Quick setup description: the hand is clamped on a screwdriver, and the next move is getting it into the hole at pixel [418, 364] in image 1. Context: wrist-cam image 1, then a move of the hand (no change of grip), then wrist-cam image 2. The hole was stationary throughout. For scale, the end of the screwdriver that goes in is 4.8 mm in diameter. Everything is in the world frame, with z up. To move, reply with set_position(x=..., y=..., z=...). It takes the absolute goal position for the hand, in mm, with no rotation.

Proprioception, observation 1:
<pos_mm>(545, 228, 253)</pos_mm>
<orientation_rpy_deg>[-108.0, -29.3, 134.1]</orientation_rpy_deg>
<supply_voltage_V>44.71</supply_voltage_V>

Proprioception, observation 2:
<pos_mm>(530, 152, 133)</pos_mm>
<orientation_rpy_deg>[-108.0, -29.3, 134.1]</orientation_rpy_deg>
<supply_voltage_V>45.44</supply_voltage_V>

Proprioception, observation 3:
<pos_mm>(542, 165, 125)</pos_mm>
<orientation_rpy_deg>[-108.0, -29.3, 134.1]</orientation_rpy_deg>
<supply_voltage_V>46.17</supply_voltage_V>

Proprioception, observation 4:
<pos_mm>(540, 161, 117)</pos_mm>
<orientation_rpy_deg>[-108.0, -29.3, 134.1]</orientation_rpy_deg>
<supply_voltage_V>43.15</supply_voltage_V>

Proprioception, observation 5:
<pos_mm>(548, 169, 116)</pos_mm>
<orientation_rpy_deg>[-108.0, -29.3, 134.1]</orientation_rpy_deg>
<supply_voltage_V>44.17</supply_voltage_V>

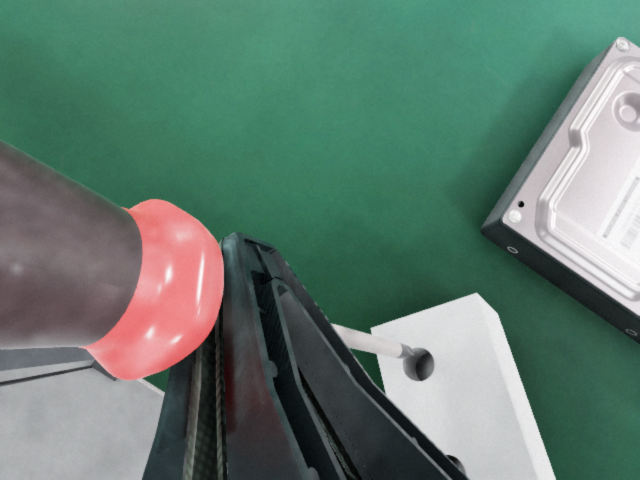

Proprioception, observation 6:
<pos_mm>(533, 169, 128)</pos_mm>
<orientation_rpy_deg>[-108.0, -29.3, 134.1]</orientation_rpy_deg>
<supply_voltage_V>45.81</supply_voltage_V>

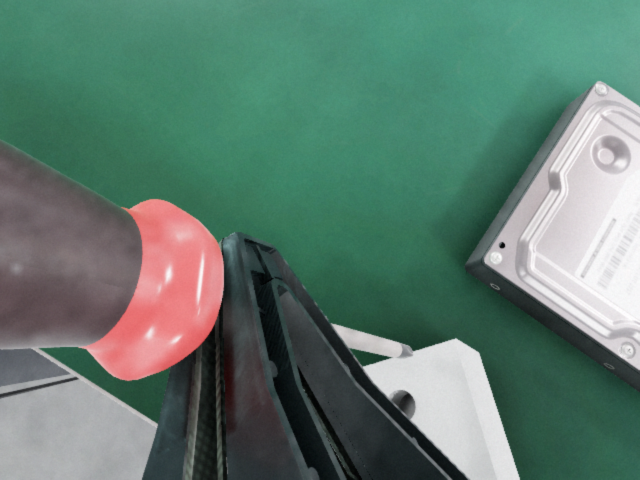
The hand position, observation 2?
(530, 152, 133)
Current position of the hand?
(533, 169, 128)
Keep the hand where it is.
set_position(x=533, y=169, z=128)
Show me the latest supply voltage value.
45.81 V
